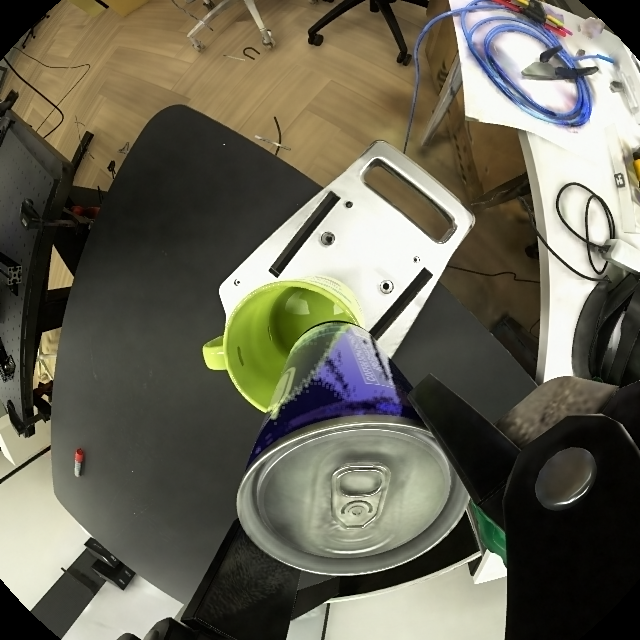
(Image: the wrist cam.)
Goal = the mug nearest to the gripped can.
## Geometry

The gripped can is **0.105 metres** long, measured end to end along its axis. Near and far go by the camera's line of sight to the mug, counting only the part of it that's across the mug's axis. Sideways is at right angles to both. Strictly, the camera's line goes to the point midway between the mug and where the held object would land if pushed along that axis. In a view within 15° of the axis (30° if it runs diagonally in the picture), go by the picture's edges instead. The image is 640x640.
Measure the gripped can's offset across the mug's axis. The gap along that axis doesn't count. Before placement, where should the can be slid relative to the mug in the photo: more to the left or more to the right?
It should be slid more to the left.
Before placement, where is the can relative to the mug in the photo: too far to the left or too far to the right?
It's too far to the right.
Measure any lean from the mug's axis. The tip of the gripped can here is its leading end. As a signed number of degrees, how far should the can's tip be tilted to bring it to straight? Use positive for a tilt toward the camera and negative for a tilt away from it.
+5.5°
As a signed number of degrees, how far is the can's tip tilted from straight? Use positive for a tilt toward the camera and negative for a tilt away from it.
-5.5°
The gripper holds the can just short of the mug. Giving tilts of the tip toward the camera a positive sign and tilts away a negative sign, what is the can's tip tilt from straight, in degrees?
-5.5°
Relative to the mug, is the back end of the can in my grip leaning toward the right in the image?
Yes
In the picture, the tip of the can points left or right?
left
